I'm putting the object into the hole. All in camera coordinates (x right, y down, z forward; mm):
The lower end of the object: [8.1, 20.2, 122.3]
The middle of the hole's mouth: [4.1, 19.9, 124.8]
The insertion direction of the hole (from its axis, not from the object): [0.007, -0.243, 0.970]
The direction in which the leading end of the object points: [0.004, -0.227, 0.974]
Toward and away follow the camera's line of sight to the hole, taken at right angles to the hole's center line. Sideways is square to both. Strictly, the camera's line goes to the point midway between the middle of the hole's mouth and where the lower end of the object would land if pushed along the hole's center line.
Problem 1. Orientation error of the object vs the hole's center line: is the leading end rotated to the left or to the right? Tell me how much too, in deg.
0 degrees
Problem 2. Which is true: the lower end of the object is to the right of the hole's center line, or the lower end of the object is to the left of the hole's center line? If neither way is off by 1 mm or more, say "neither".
right
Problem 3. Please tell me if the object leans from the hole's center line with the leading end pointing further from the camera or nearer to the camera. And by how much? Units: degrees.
1 degree further
